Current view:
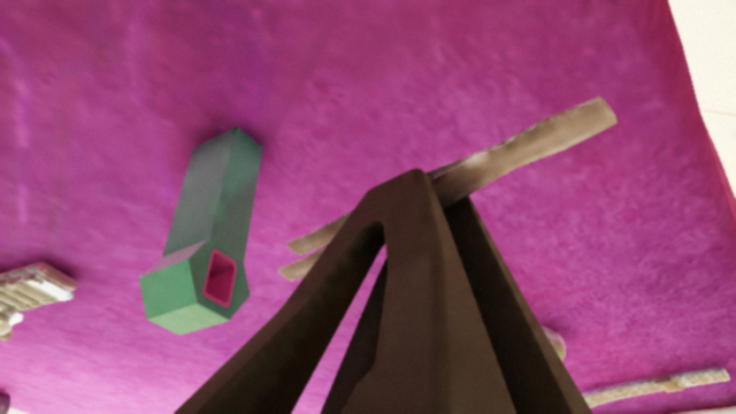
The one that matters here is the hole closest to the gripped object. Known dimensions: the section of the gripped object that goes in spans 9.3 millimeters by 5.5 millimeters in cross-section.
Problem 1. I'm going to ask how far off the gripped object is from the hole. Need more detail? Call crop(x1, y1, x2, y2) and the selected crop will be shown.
crop(160, 170, 390, 400)
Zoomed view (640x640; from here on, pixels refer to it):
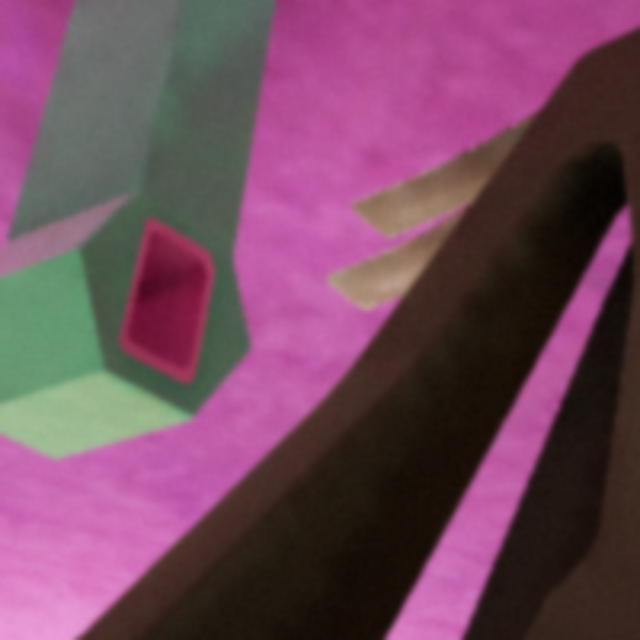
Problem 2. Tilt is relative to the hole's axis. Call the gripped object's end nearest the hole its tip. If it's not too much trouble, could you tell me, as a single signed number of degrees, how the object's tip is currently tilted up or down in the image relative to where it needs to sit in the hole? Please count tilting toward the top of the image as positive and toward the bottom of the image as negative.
-6.0°
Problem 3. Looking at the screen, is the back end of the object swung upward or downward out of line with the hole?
upward
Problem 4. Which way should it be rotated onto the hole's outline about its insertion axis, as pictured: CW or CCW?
CCW
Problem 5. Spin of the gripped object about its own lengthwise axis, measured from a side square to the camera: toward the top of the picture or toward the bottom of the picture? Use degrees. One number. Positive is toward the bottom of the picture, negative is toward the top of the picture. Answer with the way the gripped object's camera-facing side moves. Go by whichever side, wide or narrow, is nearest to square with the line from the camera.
35.5
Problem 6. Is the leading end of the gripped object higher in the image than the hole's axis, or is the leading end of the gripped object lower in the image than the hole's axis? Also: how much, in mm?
Lower, 1.7 mm
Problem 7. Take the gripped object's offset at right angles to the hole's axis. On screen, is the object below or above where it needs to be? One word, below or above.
below
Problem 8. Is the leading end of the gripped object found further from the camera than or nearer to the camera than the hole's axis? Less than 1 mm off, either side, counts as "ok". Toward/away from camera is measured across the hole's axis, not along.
Further
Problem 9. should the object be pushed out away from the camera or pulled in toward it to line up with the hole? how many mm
pulled in toward the camera, 3.3 mm
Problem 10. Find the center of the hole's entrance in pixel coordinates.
(169, 300)
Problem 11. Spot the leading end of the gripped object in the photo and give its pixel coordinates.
(355, 257)
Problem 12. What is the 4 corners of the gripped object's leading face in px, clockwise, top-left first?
(346, 202), (385, 235), (363, 314), (323, 281)
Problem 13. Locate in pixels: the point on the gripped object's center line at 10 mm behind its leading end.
(438, 216)
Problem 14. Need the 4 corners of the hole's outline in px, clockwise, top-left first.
(150, 228), (210, 263), (188, 373), (126, 339)
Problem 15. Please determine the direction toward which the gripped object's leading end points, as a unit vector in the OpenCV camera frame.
[-0.76, 0.39, 0.52]
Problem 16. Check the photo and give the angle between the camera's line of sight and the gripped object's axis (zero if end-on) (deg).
50.2°
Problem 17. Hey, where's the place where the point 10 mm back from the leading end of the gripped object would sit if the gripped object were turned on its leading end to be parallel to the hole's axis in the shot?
(444, 228)
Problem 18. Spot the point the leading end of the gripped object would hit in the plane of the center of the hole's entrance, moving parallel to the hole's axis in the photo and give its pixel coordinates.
(199, 309)
